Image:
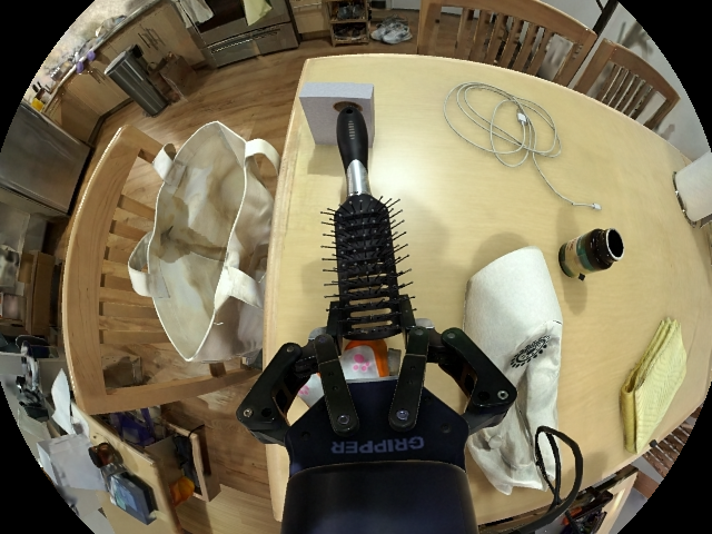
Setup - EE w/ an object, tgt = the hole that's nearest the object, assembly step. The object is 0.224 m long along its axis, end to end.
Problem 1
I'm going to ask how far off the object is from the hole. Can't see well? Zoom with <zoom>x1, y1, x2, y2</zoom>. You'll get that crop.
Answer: <zoom>290, 50, 410, 170</zoom>
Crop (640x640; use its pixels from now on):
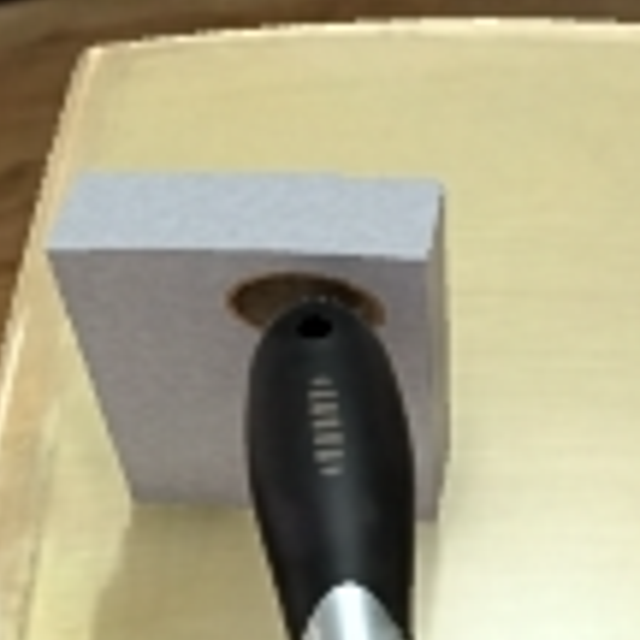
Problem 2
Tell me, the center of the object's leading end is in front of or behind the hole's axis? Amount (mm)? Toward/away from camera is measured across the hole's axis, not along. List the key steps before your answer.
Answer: Leading end at (311, 304), hole at (304, 307)
Gap along the axis ≈ 3.8 mm
Pushed straight in, it lands at (314, 292)
Its miss has a component of 17.1 px toward the viewer
Scale that way ≈ 3.35 px/mm
Offset = 17.1 / 3.35 = 5.1 mm
=> 5.1 mm in front
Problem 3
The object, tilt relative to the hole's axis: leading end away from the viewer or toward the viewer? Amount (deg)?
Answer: 5° away
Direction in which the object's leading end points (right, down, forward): [-0.11, -0.98, 0.19]
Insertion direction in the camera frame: [0.17, -0.97, 0.17]
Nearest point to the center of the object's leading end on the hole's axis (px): (301, 319)
